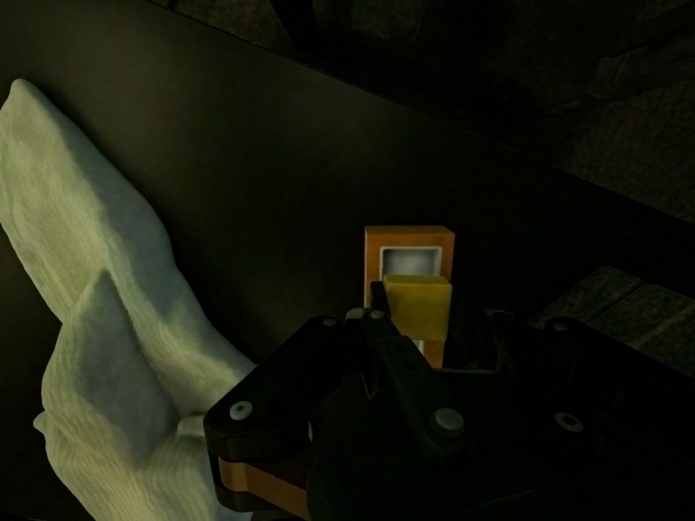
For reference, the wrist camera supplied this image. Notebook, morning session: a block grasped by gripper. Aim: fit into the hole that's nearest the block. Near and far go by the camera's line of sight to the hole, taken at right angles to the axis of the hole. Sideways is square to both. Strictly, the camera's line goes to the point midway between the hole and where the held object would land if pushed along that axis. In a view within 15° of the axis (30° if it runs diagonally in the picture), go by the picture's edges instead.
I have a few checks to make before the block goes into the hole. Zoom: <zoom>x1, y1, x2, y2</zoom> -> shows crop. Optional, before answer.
<zoom>340, 220, 470, 350</zoom>
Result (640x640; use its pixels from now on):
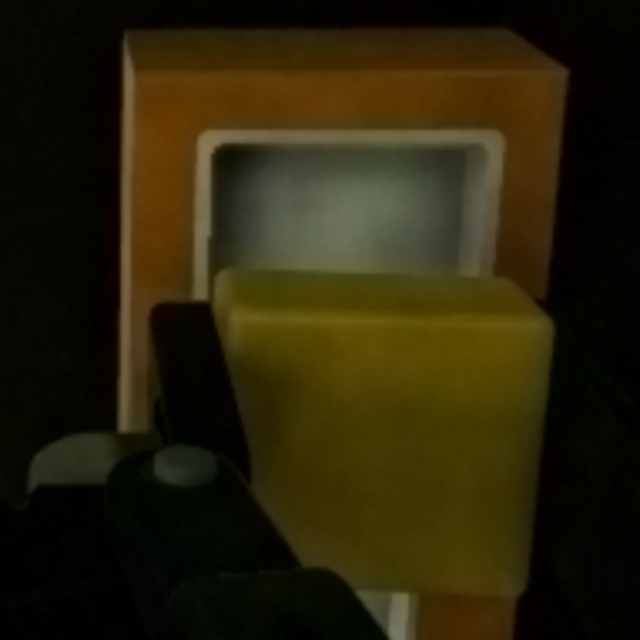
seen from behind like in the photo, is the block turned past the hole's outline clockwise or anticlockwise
clockwise
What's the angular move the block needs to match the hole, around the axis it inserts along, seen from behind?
2 degrees counterclockwise
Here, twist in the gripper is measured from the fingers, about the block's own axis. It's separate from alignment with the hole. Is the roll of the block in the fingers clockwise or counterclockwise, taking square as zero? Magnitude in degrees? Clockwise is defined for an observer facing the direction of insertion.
Clockwise, 1 degree
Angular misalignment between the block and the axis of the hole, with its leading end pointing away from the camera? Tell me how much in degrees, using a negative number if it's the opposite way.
4
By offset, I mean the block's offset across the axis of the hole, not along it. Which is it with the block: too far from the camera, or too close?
Too far from the camera, 4.5 mm.
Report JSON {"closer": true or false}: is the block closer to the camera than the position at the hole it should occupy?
{"closer": false}
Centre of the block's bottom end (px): (354, 401)
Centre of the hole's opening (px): (343, 265)
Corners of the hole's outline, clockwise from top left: (212, 143), (489, 143), (469, 381), (205, 381)
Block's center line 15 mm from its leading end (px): (380, 454)
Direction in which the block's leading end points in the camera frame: [0.02, -0.22, 0.97]
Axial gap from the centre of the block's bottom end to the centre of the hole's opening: 26.0 mm
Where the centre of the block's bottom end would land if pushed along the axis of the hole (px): (316, 314)
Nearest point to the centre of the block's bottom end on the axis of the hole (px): (386, 346)
